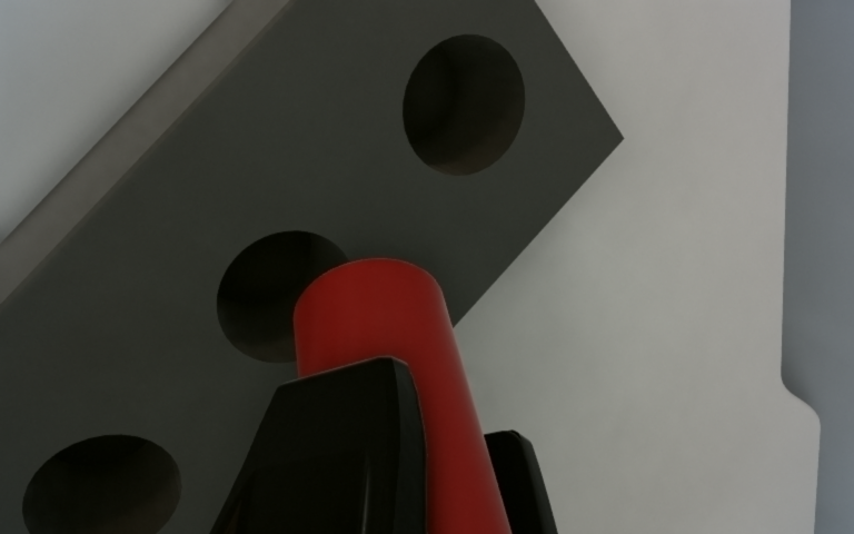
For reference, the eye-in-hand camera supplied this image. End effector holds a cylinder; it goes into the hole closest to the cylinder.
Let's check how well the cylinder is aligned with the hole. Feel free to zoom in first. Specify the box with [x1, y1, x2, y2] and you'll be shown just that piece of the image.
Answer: [100, 70, 540, 510]
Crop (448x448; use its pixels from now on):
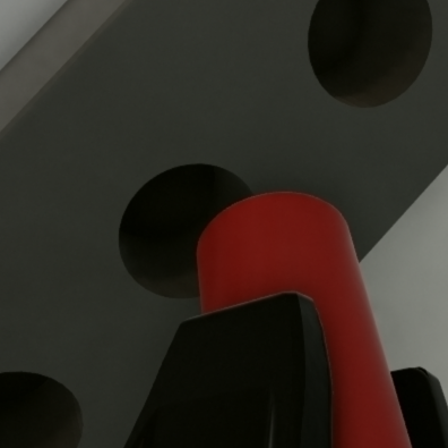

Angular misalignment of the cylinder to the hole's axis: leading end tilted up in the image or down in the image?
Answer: Up

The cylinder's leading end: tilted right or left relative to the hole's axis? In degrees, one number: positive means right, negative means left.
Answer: +12

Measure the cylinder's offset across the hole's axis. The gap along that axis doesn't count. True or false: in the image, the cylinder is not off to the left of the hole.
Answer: True

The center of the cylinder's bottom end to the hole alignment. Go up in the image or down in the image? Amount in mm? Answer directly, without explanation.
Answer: 3.7 mm down

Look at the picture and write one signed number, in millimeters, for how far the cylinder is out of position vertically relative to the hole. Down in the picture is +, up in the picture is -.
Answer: -3.7 mm
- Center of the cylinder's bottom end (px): (273, 242)
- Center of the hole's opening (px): (192, 233)
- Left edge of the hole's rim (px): (118, 246)
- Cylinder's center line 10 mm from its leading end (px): (281, 287)
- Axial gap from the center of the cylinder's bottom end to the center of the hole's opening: 18.1 mm
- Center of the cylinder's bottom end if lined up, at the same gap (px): (220, 272)
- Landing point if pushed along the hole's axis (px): (240, 207)
